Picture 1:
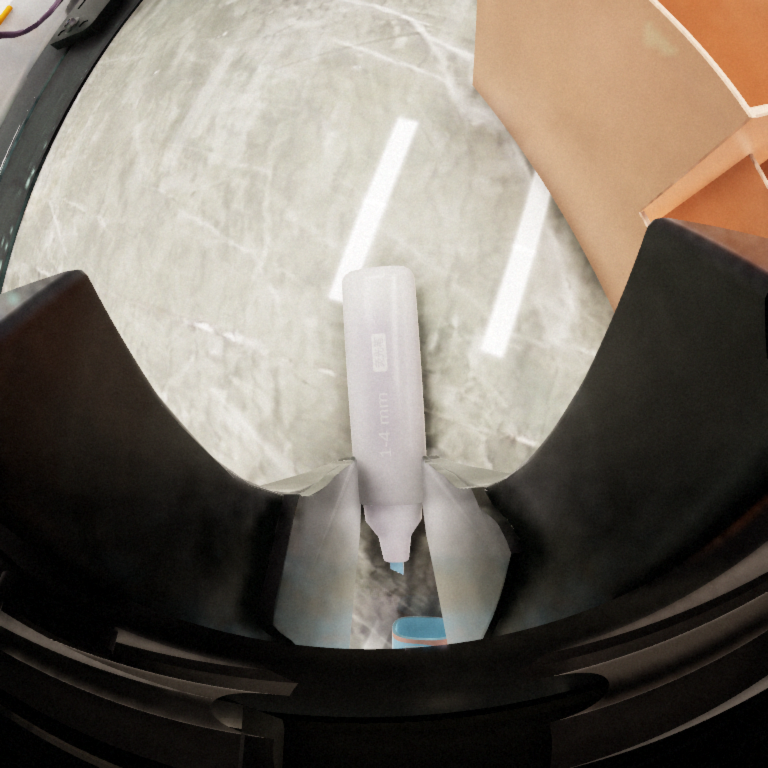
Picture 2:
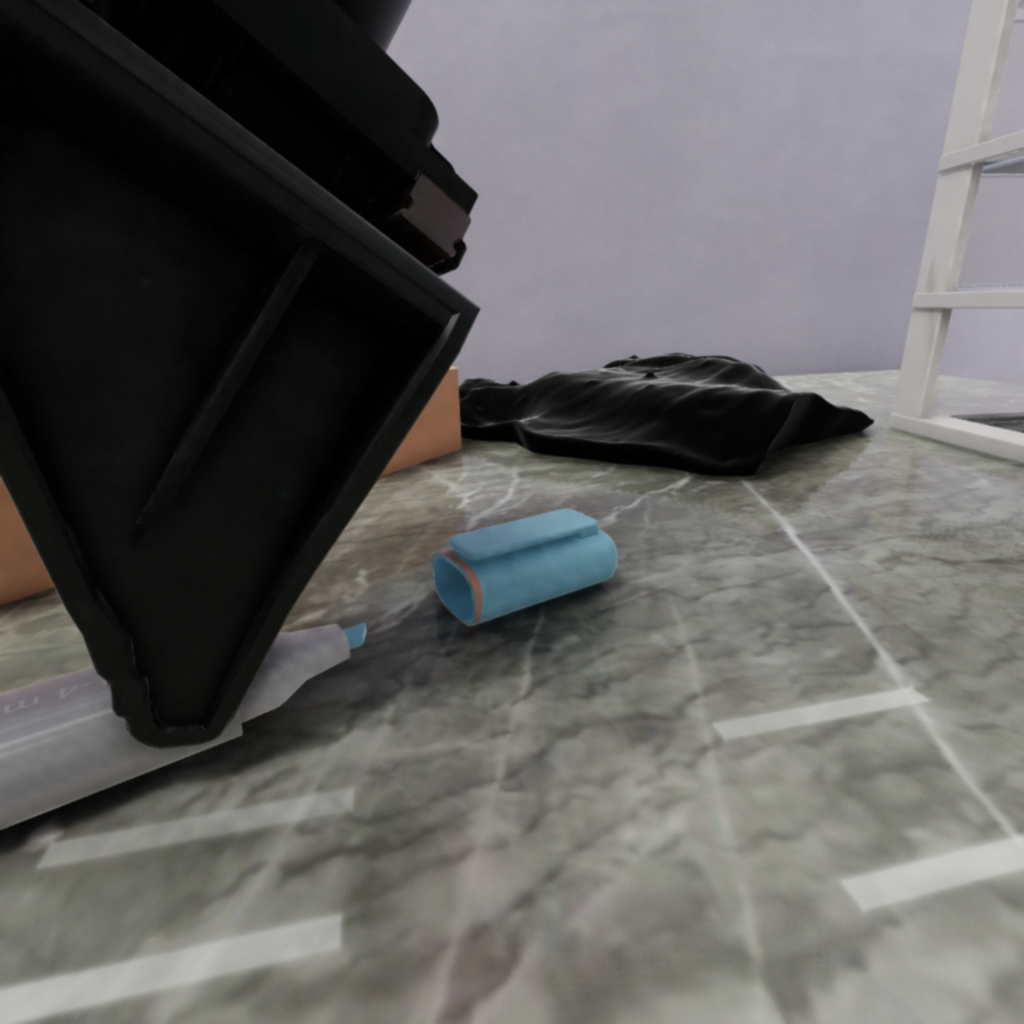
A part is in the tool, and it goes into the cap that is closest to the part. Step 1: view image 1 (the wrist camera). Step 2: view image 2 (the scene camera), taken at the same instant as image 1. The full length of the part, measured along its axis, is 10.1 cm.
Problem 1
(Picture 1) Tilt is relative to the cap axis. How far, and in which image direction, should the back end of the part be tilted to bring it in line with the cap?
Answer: 4° to the right

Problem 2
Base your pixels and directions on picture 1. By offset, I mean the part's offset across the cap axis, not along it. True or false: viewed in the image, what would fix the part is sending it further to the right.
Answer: True

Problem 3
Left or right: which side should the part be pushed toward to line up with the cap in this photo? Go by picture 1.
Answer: right

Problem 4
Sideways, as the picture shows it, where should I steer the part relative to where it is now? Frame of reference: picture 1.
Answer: Further right
